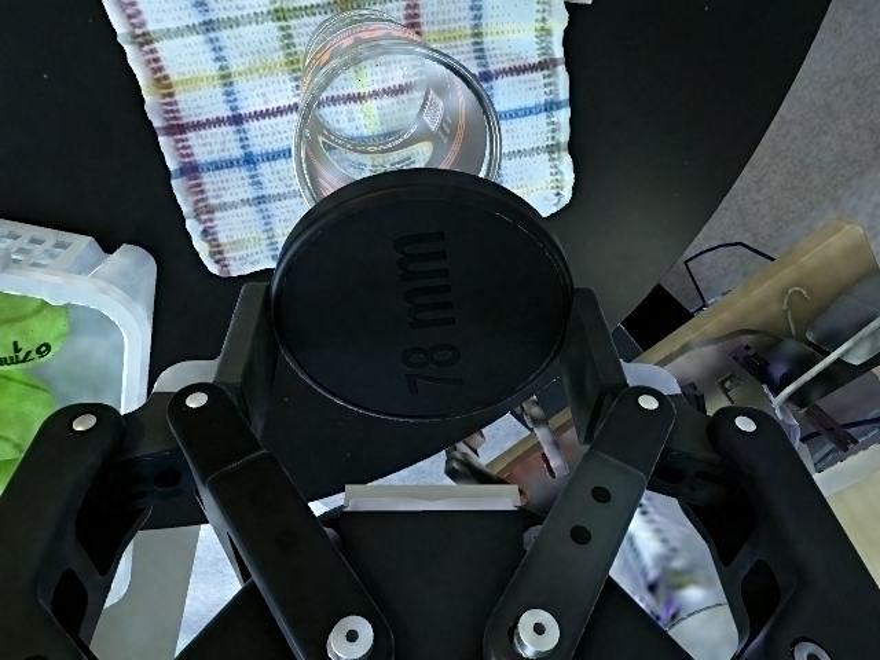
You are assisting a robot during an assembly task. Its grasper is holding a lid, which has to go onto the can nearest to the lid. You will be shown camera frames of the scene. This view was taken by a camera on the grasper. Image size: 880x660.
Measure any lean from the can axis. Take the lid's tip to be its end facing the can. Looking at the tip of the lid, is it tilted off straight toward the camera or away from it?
Toward

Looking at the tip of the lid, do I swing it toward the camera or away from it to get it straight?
Away

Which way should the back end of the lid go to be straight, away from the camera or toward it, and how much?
Toward the camera, 7 degrees.

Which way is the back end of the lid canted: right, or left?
It's canted left.

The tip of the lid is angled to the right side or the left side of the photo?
It is angled to the right side.

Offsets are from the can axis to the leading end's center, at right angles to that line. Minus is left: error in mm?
-9 mm

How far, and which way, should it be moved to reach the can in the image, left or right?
9 mm right

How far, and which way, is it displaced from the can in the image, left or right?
9 mm left

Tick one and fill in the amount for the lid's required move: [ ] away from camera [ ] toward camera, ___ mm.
Toward camera, 17 mm

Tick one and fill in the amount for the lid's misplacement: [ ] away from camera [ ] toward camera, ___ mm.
Away from camera, 17 mm
